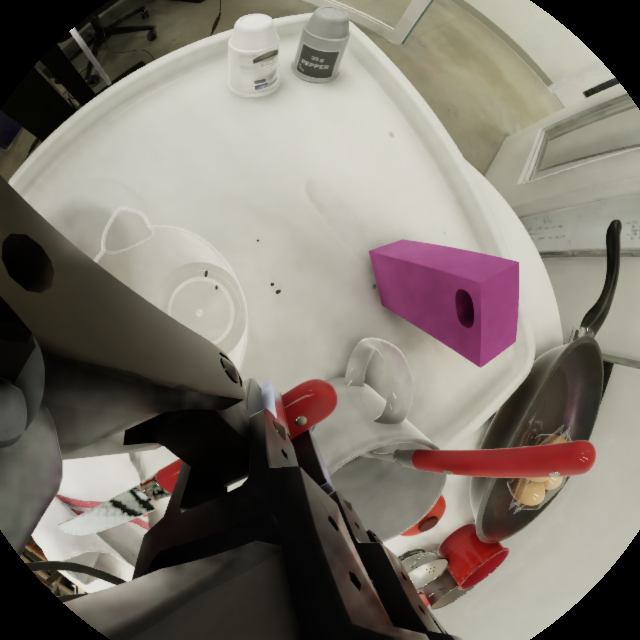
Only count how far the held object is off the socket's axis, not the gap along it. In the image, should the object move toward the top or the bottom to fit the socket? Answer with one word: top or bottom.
top
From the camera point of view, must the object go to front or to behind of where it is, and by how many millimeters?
To front, 3 mm
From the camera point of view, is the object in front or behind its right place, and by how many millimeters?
Behind, 3 mm
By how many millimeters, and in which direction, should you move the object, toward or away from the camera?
3 mm toward the camera
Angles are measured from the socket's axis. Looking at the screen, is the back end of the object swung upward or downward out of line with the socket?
downward
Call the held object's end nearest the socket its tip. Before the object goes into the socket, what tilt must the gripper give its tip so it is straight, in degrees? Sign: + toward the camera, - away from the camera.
-3°
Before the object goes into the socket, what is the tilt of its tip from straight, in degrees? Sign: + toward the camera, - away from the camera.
+3°
